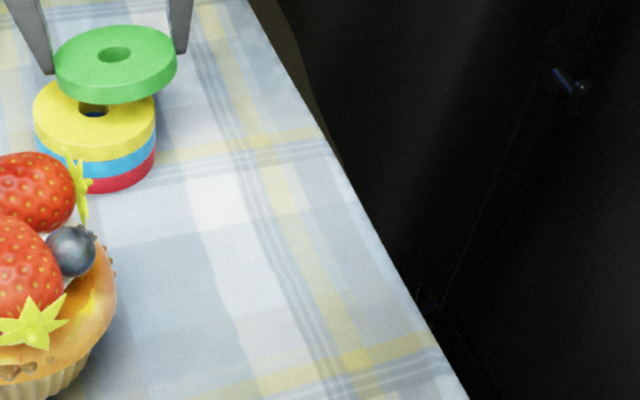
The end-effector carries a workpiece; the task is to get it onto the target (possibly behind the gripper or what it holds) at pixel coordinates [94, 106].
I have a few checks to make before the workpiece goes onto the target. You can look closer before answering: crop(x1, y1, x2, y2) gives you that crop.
crop(0, 0, 270, 270)
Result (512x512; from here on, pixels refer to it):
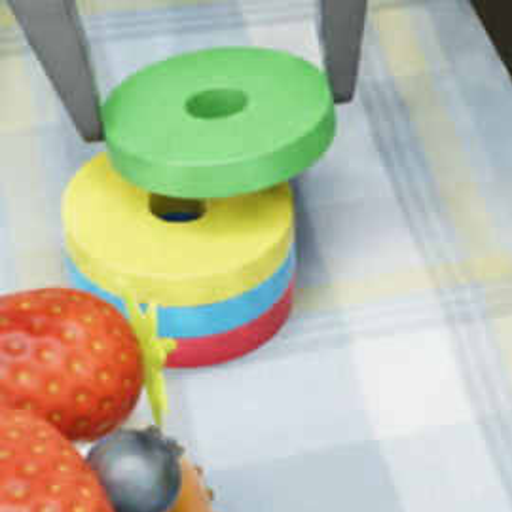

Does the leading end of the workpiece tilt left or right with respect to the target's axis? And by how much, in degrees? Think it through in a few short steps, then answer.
Leading end at (222, 137)
10 mm back along its center line: (214, 91)
If it were straight, that would be at (221, 95)
The difference has a component of 6.4 px left
At about 5.37 px/mm, that's 6.4 / 5.37 = 1.2 mm
Its back end leans asin(1.2 / 10) = 7° that way, so its leading end points right
So: 7 degrees right

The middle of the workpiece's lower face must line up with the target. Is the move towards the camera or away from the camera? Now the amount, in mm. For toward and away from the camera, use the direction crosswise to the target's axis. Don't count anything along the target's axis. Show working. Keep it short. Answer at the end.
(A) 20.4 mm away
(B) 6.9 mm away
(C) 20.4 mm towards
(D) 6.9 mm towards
Leading end at (222, 137), target at (178, 201)
Gap along the axis ≈ 10.1 mm
Pushed straight on, it lands at (224, 178)
Its miss has a component of 22.4 px away from the camera
Scale that way ≈ 3.25 px/mm
Offset = 22.4 / 3.25 = 6.9 mm
So: D

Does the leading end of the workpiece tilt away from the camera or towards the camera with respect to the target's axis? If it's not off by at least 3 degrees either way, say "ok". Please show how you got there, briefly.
If it were straight, the workpiece would be seen about 52° from end-on
It's seen about 60° from end-on
Its back end leans 60 - 52 = 8° away from the camera, so its leading end points towards the camera
So: towards
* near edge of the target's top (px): (181, 278)
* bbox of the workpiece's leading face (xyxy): [107, 79, 336, 200]
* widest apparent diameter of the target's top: 233 px
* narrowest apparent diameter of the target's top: 145 px
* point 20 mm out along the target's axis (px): (174, 118)
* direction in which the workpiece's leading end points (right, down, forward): [0.03, 0.78, 0.63]
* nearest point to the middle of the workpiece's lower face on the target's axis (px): (176, 160)
